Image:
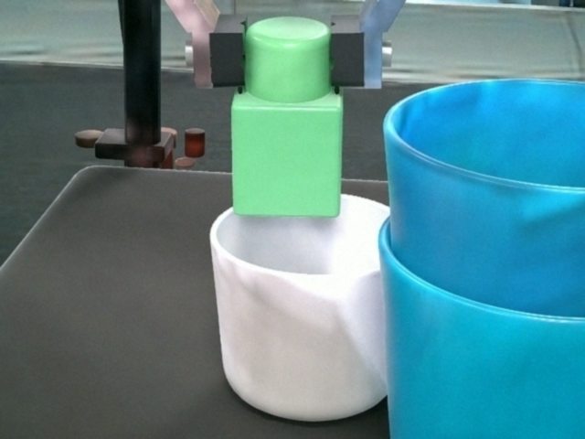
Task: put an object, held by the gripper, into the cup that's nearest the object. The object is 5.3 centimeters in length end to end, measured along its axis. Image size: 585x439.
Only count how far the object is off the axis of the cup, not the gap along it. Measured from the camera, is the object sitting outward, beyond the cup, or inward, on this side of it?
Outward
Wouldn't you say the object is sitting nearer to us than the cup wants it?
No
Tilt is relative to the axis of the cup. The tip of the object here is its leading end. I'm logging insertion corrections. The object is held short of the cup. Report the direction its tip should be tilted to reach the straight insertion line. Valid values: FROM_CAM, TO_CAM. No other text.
TO_CAM
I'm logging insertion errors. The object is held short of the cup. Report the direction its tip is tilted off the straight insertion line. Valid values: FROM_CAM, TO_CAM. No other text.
FROM_CAM
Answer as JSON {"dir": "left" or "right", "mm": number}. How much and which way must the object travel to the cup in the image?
{"dir": "right", "mm": 8.5}
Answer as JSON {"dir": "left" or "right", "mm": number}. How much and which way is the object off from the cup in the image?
{"dir": "left", "mm": 8.5}
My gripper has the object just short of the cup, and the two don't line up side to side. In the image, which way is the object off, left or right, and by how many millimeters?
Left, 8.5 mm
